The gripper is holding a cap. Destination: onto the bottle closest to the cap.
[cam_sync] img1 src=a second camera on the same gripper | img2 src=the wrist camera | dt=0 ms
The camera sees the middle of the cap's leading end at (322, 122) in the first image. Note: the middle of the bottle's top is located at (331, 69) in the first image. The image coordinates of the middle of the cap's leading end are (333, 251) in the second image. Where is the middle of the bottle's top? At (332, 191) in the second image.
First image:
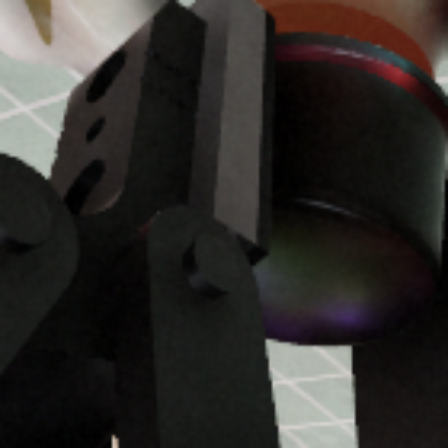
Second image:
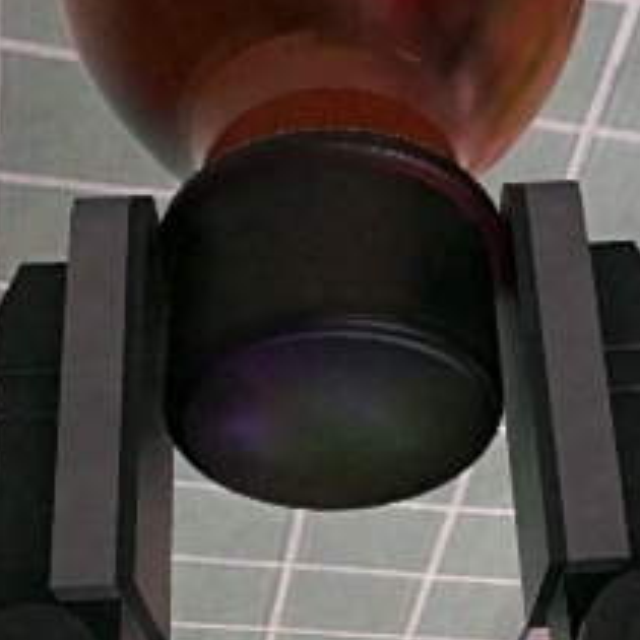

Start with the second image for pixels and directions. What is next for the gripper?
Swing the cap's back end 4 degrees towards the camera, pivoting on its leading end. Then push it straight on.
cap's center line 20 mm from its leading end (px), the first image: (299, 273)
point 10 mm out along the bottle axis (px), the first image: (316, 136)
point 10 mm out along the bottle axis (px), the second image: (334, 261)
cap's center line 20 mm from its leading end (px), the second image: (335, 419)
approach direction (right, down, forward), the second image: [-0.08, -0.73, 0.68]
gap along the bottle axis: 8.2 mm
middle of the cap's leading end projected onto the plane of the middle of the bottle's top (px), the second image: (332, 195)
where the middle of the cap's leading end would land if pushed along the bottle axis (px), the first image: (334, 68)
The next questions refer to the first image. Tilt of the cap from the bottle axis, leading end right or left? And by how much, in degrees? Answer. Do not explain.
left, 3 degrees
